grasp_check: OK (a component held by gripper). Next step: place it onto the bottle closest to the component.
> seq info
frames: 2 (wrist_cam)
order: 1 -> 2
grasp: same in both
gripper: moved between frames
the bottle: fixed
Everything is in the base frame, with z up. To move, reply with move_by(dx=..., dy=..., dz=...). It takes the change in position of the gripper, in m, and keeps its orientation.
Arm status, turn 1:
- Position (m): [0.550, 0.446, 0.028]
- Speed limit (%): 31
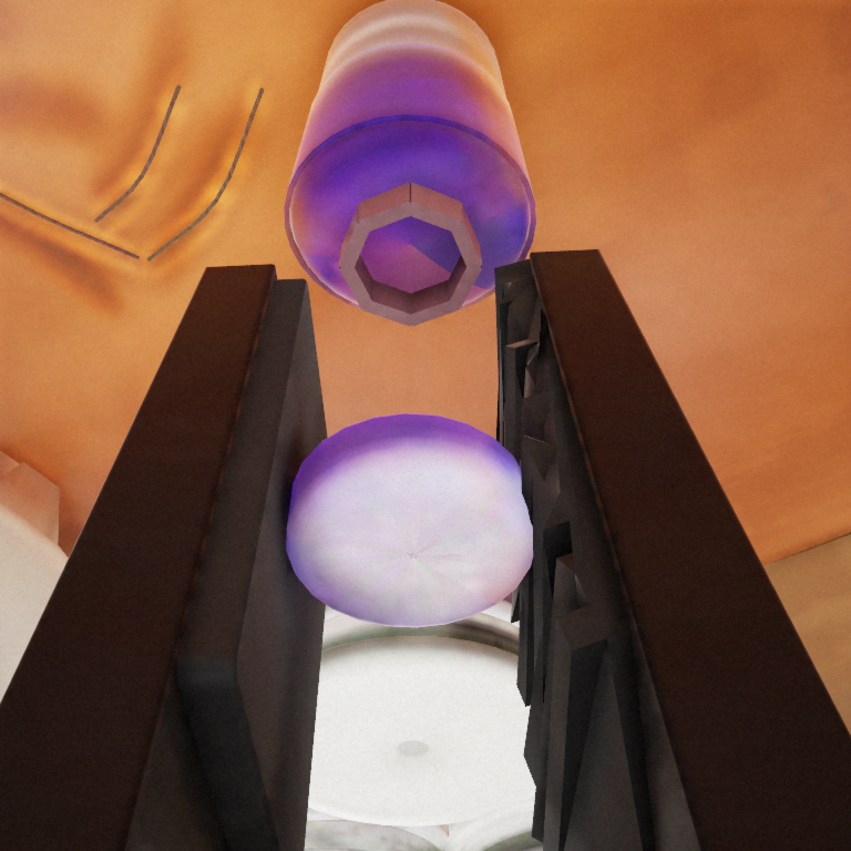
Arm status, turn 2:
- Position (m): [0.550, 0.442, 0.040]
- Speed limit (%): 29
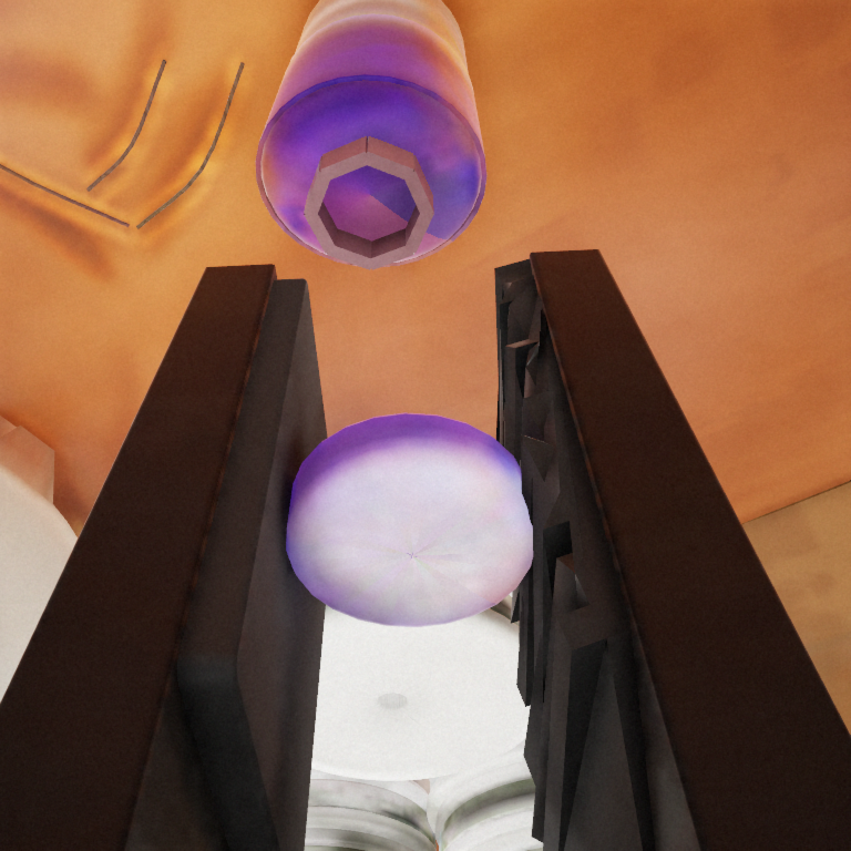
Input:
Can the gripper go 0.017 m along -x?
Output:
move_by(dx=-0.017, dy=0.000, dz=0.000)
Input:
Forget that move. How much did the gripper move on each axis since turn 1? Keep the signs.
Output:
[0.000, -0.004, 0.012]
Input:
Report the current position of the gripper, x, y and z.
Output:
[0.550, 0.442, 0.040]
